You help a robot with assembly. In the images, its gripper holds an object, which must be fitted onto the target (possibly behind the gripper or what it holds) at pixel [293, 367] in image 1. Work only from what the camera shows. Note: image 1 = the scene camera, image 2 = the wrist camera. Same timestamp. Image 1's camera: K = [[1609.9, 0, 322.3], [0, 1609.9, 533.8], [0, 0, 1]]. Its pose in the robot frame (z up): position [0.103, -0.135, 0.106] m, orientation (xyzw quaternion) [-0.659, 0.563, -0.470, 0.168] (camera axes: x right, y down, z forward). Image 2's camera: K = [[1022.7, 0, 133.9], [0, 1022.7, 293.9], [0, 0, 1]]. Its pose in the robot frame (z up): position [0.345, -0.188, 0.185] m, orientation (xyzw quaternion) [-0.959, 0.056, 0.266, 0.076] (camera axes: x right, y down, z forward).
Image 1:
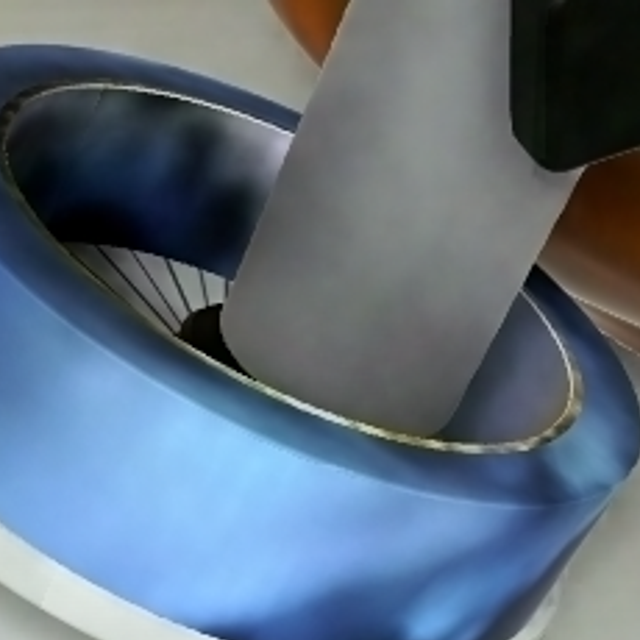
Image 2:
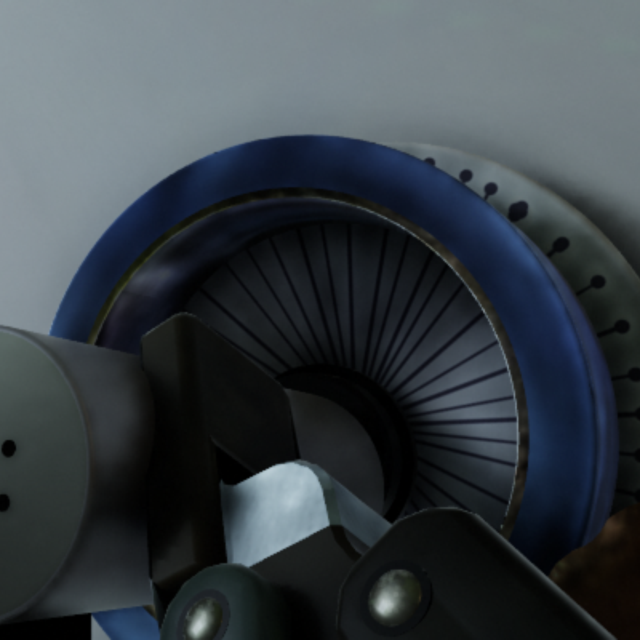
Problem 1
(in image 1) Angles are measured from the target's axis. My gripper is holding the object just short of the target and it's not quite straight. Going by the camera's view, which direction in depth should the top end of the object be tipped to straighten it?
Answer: Away from the camera

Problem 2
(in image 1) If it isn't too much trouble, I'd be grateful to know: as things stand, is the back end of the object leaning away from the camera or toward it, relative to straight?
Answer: Toward

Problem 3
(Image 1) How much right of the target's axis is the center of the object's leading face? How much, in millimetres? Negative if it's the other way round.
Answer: 4.5

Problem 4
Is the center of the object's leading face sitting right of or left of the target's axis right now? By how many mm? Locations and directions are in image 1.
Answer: 4.5 mm right

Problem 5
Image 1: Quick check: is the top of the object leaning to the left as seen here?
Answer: Yes.

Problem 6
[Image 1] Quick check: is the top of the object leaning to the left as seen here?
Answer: Yes.
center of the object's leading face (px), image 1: (339, 359)
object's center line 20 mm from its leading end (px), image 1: (403, 222)
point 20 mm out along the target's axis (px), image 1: (364, 232)
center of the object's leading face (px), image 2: (293, 486)
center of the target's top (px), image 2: (305, 459)
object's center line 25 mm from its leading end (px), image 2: (220, 483)
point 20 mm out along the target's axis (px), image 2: (256, 461)
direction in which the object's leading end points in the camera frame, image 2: [0.56, 0.17, 0.81]
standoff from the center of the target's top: 3.9 mm
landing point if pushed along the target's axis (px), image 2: (302, 485)
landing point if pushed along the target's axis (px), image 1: (325, 383)

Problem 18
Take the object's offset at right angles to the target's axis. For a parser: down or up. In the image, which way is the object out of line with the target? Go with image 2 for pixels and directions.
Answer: down

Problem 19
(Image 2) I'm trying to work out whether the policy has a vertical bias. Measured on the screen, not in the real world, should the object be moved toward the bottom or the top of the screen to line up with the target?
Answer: Top

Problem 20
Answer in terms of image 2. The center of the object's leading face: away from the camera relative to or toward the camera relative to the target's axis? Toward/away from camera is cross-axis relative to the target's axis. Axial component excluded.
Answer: away

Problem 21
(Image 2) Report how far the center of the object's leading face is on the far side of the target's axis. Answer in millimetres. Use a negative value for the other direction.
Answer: 1.1
